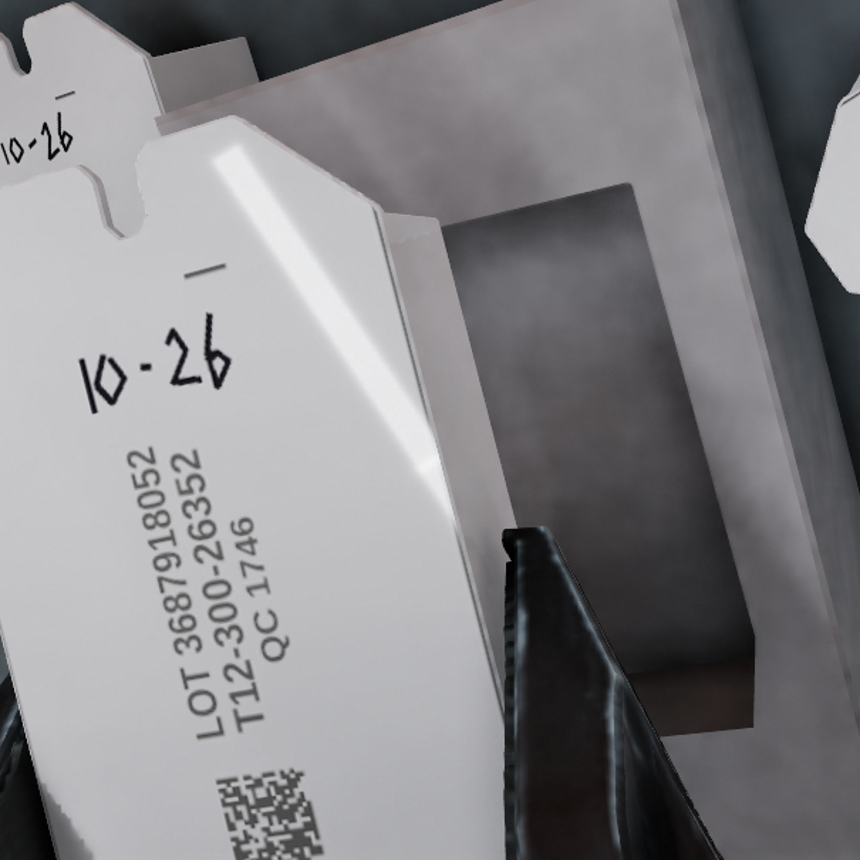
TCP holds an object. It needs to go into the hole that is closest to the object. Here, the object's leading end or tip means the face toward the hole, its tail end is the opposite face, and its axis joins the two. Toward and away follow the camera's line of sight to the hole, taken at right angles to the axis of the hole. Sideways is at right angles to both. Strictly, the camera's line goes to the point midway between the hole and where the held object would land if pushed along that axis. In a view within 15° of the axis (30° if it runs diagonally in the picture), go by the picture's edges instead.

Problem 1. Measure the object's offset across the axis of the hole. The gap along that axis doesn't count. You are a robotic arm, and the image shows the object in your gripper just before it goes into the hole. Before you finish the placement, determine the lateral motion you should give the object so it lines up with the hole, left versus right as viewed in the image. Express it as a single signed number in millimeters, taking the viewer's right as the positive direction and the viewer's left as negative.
+10.9 mm
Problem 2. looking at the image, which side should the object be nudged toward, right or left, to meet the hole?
right
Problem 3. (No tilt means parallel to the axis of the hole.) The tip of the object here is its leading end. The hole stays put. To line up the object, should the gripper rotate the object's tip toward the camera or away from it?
Rotate the tip 19° toward the camera.
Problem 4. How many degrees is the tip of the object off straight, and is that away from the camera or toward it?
19°, away from the camera
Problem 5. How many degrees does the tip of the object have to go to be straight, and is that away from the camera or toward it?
19°, toward the camera
